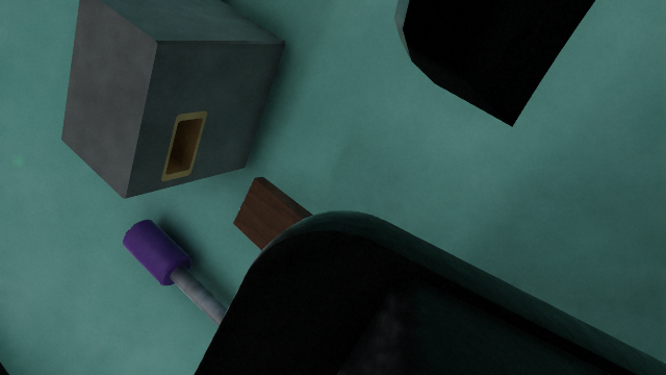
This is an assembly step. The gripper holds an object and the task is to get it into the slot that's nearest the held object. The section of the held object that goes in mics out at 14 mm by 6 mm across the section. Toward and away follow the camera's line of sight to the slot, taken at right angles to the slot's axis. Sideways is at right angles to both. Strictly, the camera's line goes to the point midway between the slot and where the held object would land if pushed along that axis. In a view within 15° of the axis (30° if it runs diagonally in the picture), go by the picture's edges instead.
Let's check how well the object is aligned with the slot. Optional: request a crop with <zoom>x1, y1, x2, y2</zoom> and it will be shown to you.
<zoom>140, 80, 320, 260</zoom>
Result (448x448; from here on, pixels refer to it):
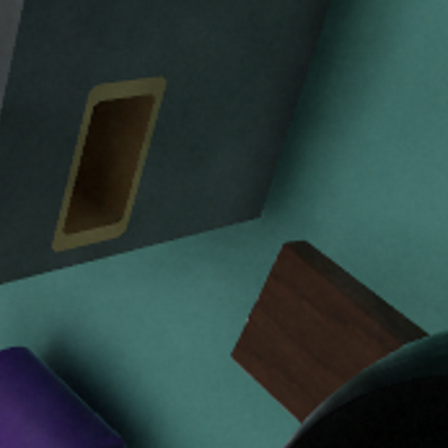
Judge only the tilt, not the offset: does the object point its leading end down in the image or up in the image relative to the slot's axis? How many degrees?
0 degrees
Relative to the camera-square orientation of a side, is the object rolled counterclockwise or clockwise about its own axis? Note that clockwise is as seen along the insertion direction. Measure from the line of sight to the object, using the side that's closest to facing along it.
counterclockwise
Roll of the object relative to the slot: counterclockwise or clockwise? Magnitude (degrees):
clockwise, 9 degrees
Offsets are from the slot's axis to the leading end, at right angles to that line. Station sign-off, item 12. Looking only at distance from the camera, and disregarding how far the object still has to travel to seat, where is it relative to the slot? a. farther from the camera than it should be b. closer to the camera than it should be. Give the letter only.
a
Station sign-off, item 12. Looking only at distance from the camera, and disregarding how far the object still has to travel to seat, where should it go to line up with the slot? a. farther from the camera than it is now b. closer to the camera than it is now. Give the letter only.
b
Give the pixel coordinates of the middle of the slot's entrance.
(108, 165)
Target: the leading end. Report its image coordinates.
(265, 297)
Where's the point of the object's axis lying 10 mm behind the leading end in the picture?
(336, 357)
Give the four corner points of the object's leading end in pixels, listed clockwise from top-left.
(281, 239), (305, 236), (250, 352), (225, 357)
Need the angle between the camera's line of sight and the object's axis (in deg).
61 degrees
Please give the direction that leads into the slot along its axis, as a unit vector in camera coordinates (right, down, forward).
[-0.74, -0.55, 0.40]
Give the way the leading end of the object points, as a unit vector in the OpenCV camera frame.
[-0.74, -0.56, 0.38]
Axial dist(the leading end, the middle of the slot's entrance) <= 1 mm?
no
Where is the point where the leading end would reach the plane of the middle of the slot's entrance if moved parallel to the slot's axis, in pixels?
(123, 180)
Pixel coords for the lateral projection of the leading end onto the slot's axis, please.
(253, 284)
